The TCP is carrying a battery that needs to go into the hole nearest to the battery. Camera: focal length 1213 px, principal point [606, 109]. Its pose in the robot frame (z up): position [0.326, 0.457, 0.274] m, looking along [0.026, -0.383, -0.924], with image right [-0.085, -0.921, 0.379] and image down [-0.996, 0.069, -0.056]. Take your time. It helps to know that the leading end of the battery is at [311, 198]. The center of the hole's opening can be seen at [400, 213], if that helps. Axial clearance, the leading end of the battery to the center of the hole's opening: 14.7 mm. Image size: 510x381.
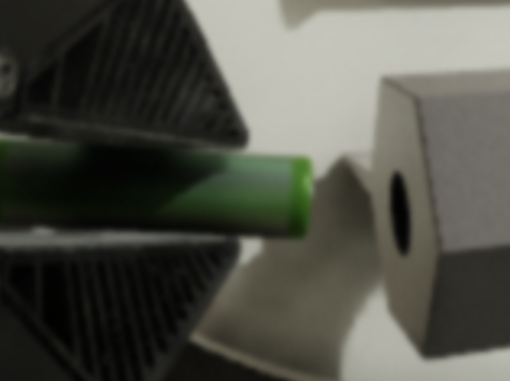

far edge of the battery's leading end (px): [309, 199]
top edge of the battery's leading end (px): [314, 156]
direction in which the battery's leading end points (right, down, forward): [0.96, 0.07, 0.26]
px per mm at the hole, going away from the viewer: 1.3
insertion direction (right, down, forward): [0.92, -0.07, 0.38]
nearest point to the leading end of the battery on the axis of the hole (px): [312, 222]
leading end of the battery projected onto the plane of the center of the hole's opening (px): [398, 190]
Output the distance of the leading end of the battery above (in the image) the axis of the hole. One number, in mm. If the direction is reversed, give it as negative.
4.0
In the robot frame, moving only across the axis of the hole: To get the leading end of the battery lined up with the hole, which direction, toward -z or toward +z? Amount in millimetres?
Hard to tell from this view: probably between 2.0 mm -z and 9.0 mm +z. A closer look or another angle would help.
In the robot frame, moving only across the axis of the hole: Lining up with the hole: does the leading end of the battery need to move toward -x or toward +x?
-x
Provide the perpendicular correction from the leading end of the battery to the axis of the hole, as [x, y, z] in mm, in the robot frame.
[-4.0, 0.0, -0.1]
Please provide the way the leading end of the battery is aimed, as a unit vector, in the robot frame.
[-0.15, -0.98, 0.12]
